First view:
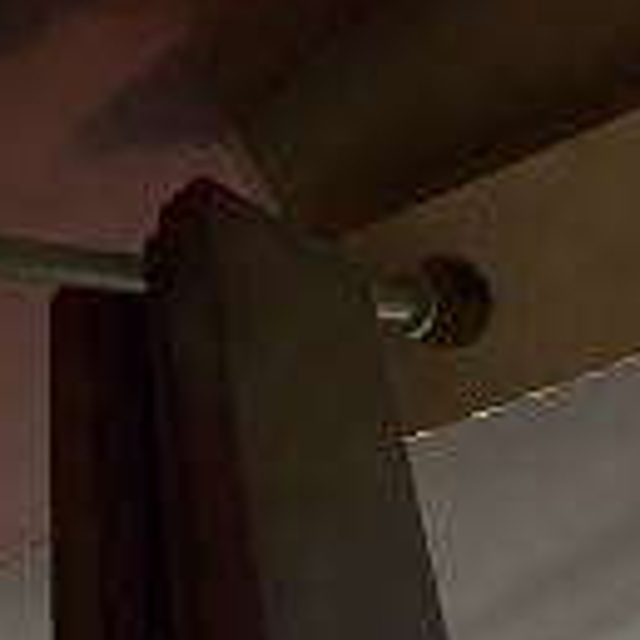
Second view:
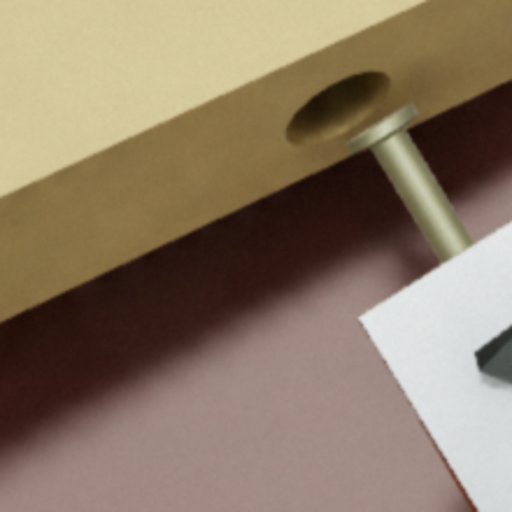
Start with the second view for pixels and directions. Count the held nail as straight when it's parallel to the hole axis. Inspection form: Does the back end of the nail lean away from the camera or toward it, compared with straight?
The back end leans 25° away from the camera.
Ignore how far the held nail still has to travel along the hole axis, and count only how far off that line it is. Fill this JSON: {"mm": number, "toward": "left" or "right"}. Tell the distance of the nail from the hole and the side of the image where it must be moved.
{"mm": 2.0, "toward": "left"}
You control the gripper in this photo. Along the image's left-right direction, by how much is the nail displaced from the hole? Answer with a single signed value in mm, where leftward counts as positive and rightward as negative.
-2.0 mm
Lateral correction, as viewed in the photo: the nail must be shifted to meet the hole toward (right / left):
Left
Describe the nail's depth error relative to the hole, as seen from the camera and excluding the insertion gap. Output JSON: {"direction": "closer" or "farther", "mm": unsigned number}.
{"direction": "farther", "mm": 1.9}
